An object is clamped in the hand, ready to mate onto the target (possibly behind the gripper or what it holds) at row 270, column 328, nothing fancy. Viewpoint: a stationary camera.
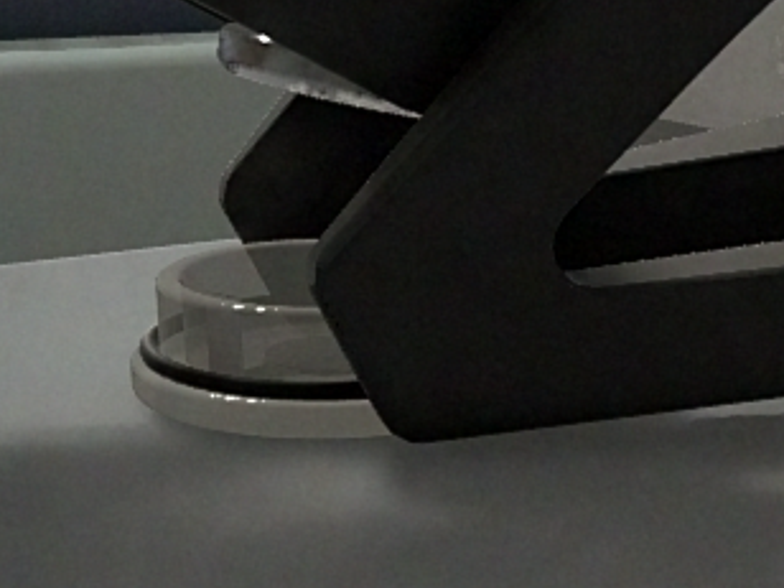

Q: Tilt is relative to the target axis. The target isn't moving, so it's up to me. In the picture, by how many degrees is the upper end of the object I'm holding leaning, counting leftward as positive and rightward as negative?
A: -11°
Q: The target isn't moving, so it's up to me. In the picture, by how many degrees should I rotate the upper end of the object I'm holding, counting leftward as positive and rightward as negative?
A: 11°
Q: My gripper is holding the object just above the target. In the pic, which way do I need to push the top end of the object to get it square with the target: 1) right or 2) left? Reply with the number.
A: 2
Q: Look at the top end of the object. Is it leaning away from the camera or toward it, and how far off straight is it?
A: Away from the camera, 3 degrees
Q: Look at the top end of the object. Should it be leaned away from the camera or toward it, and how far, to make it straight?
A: Toward the camera, 3 degrees
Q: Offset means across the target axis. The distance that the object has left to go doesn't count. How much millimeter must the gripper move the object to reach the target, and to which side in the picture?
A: 2.2 mm to the left
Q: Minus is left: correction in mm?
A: -2.2 mm
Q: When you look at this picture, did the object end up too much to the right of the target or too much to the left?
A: right
